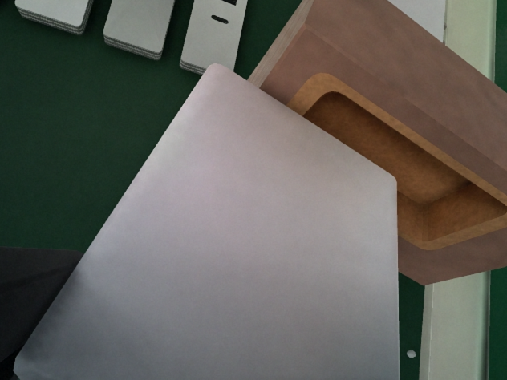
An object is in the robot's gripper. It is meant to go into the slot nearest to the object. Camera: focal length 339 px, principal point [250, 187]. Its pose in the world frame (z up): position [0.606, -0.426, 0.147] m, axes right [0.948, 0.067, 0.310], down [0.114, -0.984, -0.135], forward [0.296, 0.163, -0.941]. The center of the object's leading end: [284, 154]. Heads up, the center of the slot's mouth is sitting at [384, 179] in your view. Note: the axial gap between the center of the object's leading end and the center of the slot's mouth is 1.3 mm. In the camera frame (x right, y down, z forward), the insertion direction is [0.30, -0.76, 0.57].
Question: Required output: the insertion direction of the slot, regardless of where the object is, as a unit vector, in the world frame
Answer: [0.37, 0.86, -0.34]
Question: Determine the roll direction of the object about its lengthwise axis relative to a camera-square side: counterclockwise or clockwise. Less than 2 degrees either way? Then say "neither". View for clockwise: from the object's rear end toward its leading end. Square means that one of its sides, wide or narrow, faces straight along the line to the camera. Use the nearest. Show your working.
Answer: Across its leading end, its midline runs from [192, 97] to [365, 203]
Square to the camera, that would run from [186, 126] to [387, 183]
So it's rolled about 21° clockwise
Final answer: clockwise
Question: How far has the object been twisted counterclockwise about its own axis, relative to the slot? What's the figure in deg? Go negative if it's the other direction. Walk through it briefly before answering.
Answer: Across its leading end, its midline runs from [192, 97] to [365, 203]
Matched to the slot, that would run from [191, 98] to [365, 203]
So it's rolled about 1° clockwise
Final answer: -1
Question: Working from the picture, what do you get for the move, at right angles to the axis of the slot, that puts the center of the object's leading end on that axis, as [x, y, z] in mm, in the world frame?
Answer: [23.4, -6.3, 9.3]
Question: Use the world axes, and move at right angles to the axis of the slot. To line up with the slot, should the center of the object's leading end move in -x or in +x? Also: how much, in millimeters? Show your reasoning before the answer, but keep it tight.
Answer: Move right ≈ 25.7 mm, along [0.86, -0.18, 0.48]
Move away from the camera ≈ 3.7 mm, along [0.35, -0.47, -0.81]
x: 25.7 × 0.86 + 3.7 × 0.35 = 23.4 mm
Final answer: +x, 23.4 mm
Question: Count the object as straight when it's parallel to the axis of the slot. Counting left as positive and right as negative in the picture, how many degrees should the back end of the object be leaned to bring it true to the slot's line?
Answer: 3°
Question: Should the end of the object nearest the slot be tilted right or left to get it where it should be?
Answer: right
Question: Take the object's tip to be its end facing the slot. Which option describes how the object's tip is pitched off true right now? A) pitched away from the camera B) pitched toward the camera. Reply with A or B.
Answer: A
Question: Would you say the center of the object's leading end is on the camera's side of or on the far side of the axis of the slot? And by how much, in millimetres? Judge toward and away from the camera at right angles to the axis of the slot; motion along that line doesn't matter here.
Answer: camera's side, 3.7 mm
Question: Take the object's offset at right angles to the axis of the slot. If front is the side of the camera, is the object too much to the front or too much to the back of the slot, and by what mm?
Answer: Too much to the front, 3.7 mm.
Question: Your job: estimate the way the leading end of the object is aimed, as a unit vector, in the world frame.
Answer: [0.35, 0.84, -0.41]
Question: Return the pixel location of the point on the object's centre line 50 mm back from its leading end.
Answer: [224, 358]
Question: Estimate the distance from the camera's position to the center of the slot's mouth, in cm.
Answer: 9.2 cm
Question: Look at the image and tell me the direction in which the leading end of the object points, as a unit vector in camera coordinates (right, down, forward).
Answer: [0.26, -0.73, 0.63]
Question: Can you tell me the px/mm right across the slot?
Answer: 4.2
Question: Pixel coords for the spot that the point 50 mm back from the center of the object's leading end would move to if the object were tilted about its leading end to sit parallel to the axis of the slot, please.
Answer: [214, 358]
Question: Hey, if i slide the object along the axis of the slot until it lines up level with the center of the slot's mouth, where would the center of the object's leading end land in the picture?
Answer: [285, 150]
